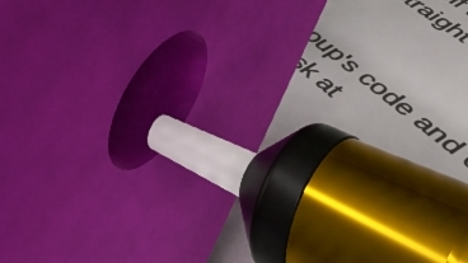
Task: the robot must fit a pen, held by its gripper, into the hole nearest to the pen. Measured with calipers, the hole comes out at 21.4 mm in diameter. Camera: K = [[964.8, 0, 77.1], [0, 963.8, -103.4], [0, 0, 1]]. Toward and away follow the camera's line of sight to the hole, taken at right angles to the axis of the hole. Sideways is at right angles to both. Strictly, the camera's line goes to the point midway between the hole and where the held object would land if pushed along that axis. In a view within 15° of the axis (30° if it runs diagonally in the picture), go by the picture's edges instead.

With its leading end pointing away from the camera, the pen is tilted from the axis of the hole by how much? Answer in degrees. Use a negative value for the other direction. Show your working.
If it were straight, the pen would be seen about 66° from end-on
It's seen about 59° from end-on
Its tail end leans 66 - 59 = 7° toward the camera, so its leading end points away from the camera
Answer: 7
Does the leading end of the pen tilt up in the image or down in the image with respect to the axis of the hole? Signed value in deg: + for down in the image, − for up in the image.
6
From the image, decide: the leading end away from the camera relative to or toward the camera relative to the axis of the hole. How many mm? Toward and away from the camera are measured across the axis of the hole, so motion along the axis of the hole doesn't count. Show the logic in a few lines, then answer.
Leading end at (159, 132), hole at (160, 100)
Gap along the axis ≈ 3.1 mm
Pushed straight in, it lands at (141, 120)
Its miss has a component of 6.0 px toward the camera
Scale that way ≈ 3.18 px/mm
Offset = 6.0 / 3.18 = 1.9 mm
Answer: Toward, 1.9 mm
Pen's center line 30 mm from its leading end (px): (367, 234)
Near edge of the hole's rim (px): (130, 80)
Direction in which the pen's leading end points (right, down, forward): [-0.73, -0.23, 0.64]
